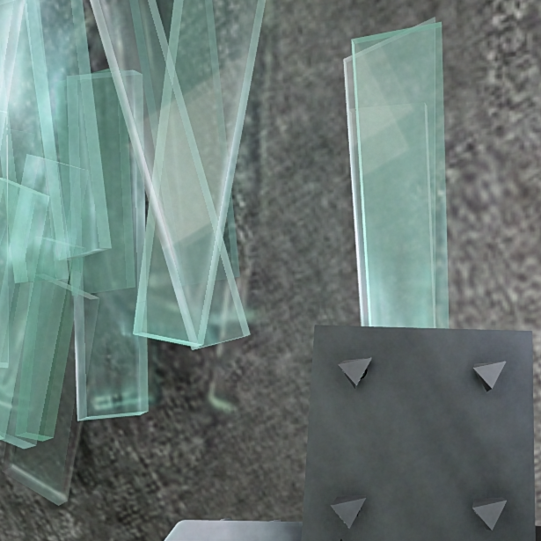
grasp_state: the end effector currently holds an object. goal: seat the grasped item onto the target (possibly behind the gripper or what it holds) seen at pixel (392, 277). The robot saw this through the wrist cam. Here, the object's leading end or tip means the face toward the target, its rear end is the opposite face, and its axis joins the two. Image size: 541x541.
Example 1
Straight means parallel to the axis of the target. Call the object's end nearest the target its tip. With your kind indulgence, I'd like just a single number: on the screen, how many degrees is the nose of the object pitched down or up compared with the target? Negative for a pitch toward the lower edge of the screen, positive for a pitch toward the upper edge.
-2°
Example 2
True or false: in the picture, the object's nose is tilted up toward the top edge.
False
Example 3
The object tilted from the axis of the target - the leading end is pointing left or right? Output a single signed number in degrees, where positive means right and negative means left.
0
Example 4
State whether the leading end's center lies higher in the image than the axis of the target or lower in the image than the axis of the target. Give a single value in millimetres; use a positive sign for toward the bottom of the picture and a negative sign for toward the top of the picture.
-5.2
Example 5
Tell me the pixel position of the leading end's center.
(409, 261)
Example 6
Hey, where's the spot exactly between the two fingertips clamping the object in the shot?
(414, 441)
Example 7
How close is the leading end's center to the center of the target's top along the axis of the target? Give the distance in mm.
Hard to tell from nearly end-on: about 0 to 18 mm. A side view would settle it.
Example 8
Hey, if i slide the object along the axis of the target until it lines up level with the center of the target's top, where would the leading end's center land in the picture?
(416, 260)
